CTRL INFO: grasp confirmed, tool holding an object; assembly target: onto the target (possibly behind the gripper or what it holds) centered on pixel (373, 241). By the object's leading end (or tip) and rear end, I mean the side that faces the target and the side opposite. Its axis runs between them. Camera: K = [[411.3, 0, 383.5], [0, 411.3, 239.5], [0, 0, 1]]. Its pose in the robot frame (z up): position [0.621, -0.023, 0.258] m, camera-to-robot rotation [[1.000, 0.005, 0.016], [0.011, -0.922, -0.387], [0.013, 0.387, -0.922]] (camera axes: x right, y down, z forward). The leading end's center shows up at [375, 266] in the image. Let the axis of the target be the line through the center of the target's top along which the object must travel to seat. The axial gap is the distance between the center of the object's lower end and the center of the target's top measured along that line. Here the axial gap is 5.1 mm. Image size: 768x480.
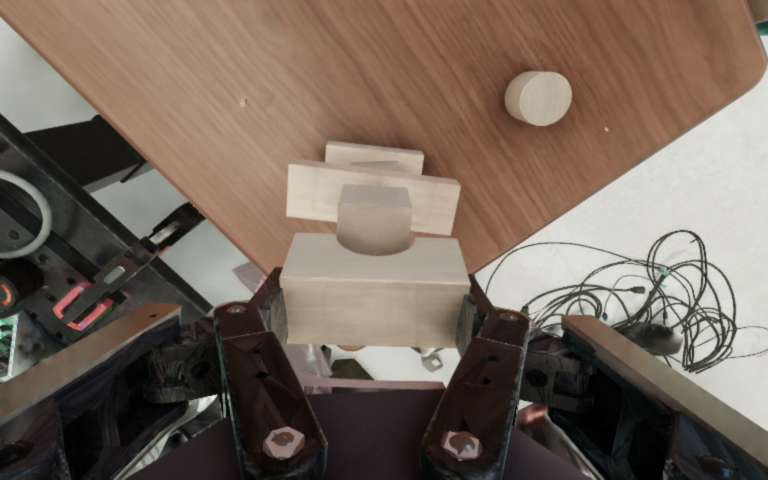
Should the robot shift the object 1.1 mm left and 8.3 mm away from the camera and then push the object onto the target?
Not yet. That move goes the wrong way. Tilt the object's rear end 9° toward the camera, pivoting on its leading end. Move the object 1.1 mm left and 8.3 mm toward the camera. Then push it straight on.
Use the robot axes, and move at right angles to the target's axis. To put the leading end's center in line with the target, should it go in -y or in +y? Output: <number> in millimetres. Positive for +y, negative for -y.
+8.3
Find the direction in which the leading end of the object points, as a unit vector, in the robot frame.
[0.01, 0.15, -0.99]
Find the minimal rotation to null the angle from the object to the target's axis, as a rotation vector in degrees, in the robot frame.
[-9, 1, 0]
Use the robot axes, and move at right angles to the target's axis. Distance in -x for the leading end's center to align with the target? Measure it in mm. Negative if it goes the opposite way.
+0.9
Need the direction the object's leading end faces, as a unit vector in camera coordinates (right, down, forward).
[0.00, -0.53, 0.85]
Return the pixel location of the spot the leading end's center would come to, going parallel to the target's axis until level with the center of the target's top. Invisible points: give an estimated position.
[375, 260]
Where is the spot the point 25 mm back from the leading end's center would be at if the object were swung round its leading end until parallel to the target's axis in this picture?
[374, 299]
